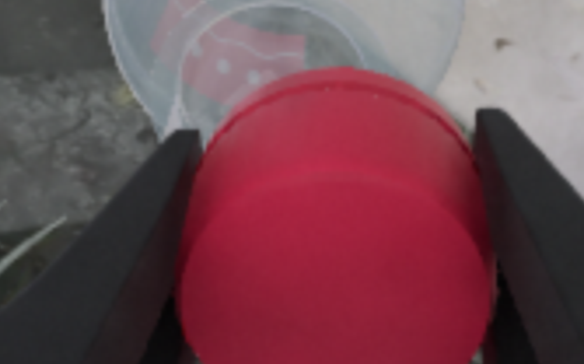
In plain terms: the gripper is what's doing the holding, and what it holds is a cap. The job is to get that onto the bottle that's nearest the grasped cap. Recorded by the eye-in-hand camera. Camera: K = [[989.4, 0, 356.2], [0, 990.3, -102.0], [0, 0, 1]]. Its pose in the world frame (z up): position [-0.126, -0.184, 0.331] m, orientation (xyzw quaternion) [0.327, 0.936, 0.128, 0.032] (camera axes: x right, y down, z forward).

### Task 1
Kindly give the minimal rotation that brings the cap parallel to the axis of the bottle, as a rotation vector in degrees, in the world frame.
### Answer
[2, -3, 0]
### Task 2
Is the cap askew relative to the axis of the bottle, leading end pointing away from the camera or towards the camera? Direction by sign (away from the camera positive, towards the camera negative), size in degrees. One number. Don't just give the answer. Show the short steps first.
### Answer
Leading end at (338, 194)
10 mm back along its center line: (336, 252)
If it were straight, that would be at (338, 247)
The difference has a component of 4.5 px away from the camera
At about 8.54 px/mm, that's 4.5 / 8.54 = 0.5 mm
Its tail end leans asin(0.5 / 10) = 3° that way, so its leading end points towards the camera
So: -3
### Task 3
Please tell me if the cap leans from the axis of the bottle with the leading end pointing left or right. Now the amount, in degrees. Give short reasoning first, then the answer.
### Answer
Leading end at (338, 194)
10 mm back along its center line: (336, 252)
If it were straight, that would be at (338, 247)
The difference has a component of 1.9 px left
At about 9.75 px/mm, that's 1.9 / 9.75 = 0.2 mm
Its tail end leans asin(0.2 / 10) = 1° that way, so its leading end points right
So: right, 1 deg
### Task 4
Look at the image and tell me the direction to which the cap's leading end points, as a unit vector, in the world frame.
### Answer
[-0.05, -0.03, -1.00]
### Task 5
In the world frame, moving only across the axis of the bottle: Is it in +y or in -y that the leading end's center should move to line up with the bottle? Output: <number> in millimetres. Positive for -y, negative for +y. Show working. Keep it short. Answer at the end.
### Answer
Move right ≈ -8.6 mm, along [-0.74, 0.67, 0.00]
Move away from the camera ≈ 0.4 mm, along [0.67, 0.74, 0.00]
y: -8.6 × 0.67 + 0.4 × 0.74 = -5.5 mm
So: +5.5
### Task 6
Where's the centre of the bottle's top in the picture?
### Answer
(265, 161)
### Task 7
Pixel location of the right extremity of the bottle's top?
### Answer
(371, 166)
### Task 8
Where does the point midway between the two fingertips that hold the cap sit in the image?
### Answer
(337, 159)
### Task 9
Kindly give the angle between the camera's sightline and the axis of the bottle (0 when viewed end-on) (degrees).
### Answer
30 deg
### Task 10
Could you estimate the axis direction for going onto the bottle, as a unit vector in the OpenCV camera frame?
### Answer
[-0.02, -0.26, 0.97]
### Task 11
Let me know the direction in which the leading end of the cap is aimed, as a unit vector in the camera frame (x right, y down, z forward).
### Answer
[0.00, -0.31, 0.95]
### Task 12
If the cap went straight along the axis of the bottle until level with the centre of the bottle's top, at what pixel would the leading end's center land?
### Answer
(337, 161)
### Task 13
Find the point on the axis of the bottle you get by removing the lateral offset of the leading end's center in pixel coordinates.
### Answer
(261, 193)
